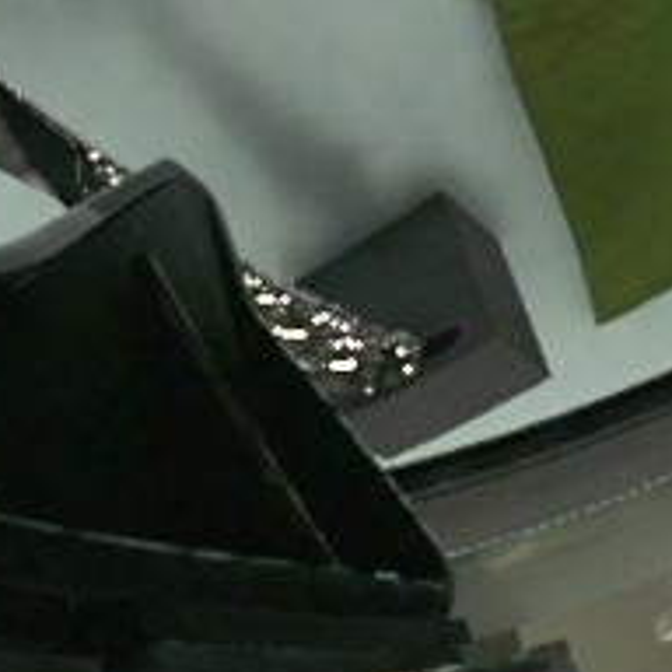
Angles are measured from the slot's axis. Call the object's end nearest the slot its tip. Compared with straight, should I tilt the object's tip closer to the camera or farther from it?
Closer to the camera.
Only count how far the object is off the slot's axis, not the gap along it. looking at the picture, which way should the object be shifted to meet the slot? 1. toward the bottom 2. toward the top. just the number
2
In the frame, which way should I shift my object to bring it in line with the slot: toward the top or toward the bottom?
top
